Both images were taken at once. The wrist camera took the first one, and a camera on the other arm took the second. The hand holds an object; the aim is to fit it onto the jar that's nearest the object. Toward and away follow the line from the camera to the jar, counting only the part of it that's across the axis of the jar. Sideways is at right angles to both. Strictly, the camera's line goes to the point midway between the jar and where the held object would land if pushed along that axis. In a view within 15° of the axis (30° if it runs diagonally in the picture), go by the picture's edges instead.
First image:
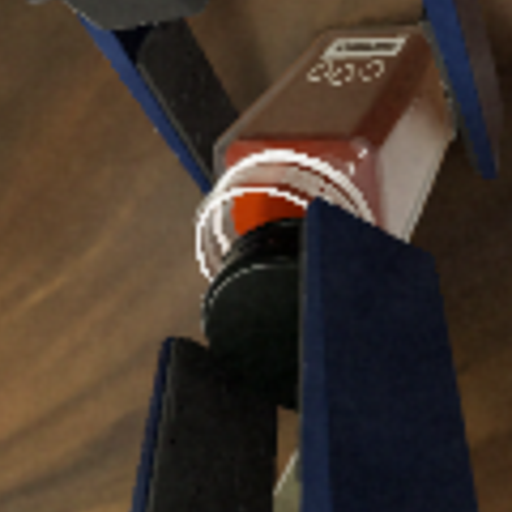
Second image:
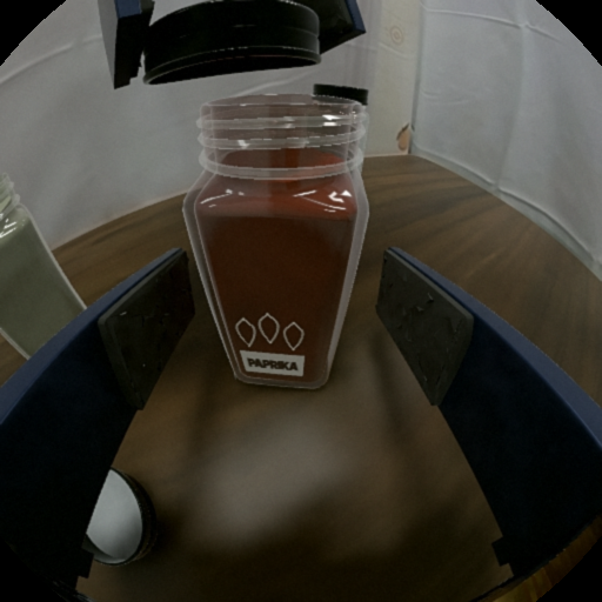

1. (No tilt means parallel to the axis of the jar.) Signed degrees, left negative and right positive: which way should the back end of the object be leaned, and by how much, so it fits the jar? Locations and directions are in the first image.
-3°

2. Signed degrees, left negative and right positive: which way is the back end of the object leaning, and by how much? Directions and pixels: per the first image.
+3°

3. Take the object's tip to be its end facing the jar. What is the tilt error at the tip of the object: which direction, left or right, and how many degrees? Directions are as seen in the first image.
Left, 3°

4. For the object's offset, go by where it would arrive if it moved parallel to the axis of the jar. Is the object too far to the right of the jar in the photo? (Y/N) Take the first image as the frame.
Y

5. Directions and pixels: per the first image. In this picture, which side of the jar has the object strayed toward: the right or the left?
It has strayed toward the right.

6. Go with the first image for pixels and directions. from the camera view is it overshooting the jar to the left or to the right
to the right
